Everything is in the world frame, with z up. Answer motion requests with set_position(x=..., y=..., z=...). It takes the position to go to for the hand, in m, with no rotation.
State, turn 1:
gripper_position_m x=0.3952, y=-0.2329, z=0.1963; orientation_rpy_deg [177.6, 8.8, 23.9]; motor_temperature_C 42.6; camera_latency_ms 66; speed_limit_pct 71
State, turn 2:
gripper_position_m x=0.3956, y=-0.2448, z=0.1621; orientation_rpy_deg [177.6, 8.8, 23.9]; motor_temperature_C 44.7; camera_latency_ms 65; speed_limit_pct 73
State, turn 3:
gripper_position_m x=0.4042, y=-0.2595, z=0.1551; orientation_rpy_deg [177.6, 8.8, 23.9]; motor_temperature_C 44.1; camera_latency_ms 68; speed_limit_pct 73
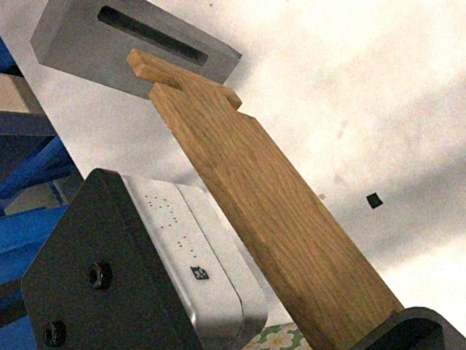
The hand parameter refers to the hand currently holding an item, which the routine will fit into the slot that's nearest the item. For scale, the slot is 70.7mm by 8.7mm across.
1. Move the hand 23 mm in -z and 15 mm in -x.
set_position(x=0.3892, y=-0.2595, z=0.1321)
